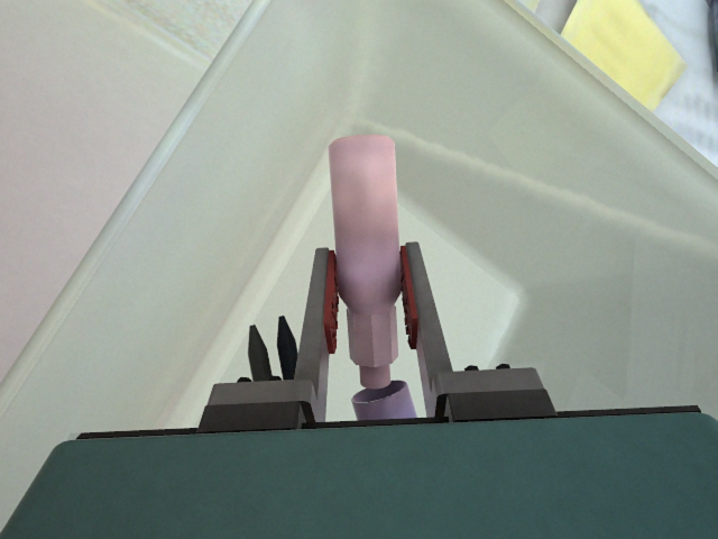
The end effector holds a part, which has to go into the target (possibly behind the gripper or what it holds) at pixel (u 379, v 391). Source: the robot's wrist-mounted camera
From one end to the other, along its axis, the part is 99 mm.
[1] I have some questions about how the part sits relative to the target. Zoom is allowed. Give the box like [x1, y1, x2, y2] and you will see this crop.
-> [270, 280, 460, 470]
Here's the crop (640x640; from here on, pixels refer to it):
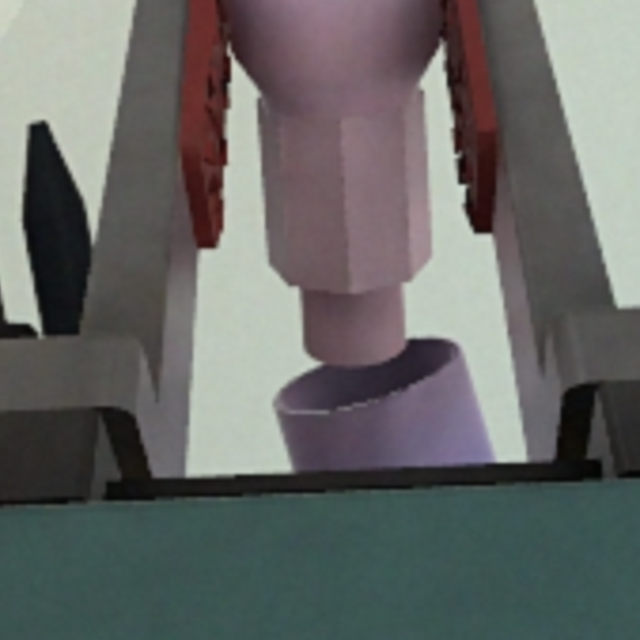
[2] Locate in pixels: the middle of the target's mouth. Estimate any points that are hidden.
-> [367, 374]
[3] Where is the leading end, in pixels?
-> [354, 342]
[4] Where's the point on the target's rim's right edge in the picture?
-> [451, 347]
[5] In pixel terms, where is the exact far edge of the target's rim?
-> [360, 351]
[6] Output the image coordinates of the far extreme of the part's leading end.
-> [350, 320]
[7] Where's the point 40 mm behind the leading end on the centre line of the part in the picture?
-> [336, 35]
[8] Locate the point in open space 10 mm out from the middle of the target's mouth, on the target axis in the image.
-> [344, 300]
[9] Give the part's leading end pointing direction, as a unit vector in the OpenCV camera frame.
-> [0.06, 0.98, 0.17]
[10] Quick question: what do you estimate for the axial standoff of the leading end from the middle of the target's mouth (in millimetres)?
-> 5.6 mm
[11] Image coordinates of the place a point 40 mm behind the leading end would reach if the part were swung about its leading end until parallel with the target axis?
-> [263, 40]
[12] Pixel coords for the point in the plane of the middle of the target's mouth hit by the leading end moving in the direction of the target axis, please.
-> [367, 385]
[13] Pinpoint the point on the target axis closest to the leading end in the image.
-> [354, 332]
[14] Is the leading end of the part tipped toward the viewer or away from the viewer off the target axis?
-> Away
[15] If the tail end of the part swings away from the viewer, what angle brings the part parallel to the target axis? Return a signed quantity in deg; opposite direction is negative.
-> 13
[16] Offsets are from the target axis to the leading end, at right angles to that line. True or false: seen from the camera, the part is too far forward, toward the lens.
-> True
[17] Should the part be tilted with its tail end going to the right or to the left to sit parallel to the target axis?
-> Left
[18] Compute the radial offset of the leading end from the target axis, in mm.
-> 5.0 mm
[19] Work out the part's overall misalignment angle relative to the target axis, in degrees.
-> 18°
